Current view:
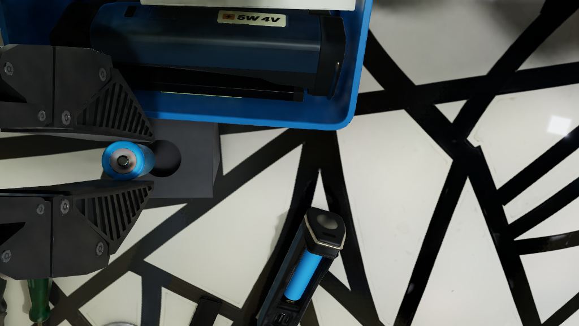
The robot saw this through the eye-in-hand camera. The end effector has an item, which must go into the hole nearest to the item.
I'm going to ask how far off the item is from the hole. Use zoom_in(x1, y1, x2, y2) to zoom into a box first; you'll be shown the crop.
zoom_in(90, 80, 240, 230)
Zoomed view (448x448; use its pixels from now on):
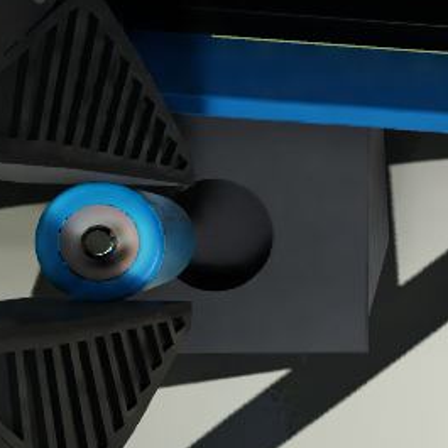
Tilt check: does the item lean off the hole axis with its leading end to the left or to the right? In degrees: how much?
1 degree left
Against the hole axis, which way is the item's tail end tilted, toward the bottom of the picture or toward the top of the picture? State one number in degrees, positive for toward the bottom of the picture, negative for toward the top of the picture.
-4
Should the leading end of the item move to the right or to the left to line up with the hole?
right
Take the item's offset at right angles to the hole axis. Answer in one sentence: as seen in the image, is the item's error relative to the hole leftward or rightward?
Its error is leftward.
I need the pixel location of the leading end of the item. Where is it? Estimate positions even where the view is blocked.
[147, 240]
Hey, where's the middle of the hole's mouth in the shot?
[214, 235]
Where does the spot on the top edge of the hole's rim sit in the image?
[213, 178]
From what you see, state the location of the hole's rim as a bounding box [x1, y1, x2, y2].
[155, 178, 273, 291]
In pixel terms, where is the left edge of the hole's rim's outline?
[155, 236]
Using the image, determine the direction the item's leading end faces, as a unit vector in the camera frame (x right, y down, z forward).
[-0.23, -0.01, 0.97]
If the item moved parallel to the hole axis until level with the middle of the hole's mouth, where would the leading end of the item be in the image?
[155, 235]
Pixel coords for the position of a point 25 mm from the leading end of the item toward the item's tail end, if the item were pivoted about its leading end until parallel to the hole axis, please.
[130, 249]
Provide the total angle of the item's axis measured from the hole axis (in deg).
4
